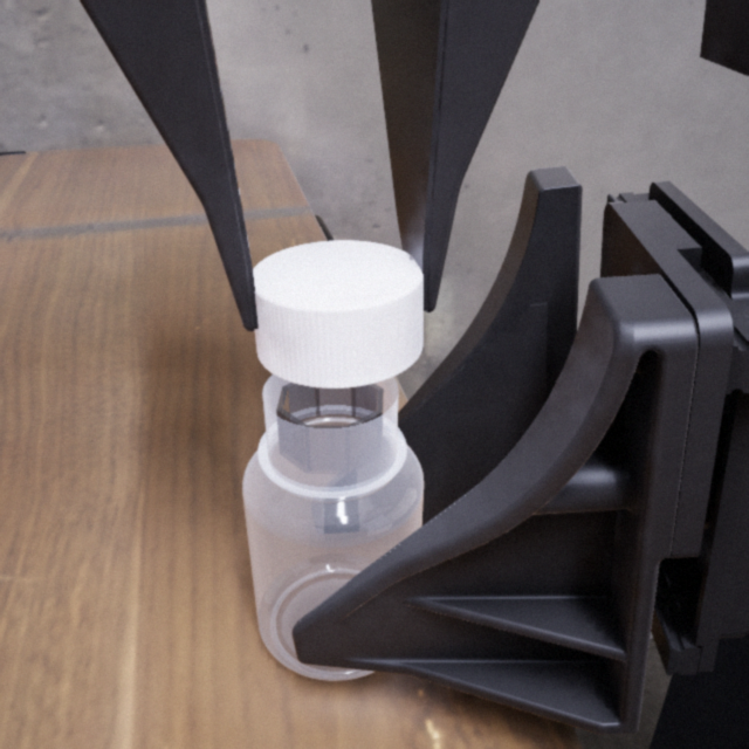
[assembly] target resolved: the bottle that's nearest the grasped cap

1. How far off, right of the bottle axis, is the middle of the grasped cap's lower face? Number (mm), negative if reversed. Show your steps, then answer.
Lower end at (340, 344), bottle at (330, 398)
Gap along the axis ≈ 15.2 mm
Pushed straight on, it lands at (342, 401)
Its miss has a component of 11.2 px right
Scale that way ≈ 4.25 px/mm
Offset = 11.2 / 4.25 = 2.6 mm
Answer: 2.6
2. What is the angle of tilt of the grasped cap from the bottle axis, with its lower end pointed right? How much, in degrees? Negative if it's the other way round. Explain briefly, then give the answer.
Lower end at (340, 344)
10 mm back along its center line: (338, 304)
If it were straight, that would be at (339, 304)
The difference has a component of 0.9 px left
At about 4.61 px/mm, that's 0.9 / 4.61 = 0.2 mm
Its back end leans asin(0.2 / 10) = 1° that way, so its lower end points right
Answer: 1
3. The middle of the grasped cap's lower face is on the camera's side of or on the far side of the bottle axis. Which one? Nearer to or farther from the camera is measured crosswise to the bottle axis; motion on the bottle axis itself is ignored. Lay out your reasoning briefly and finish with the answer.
Lower end at (340, 344), bottle at (330, 398)
Gap along the axis ≈ 15.2 mm
Pushed straight on, it lands at (342, 401)
Its miss has a component of 3.6 px towards the camera
Scale that way ≈ 2.31 px/mm
Offset = 3.6 / 2.31 = 1.6 mm
Answer: camera's side
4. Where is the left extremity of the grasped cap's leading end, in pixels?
(257, 348)
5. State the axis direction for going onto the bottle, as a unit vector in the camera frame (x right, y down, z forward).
[0.00, 0.86, 0.51]
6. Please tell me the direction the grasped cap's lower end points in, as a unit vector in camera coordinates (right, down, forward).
[0.02, 0.86, 0.52]
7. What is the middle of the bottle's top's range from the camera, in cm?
17.6 cm
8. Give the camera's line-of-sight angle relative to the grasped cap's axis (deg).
61°
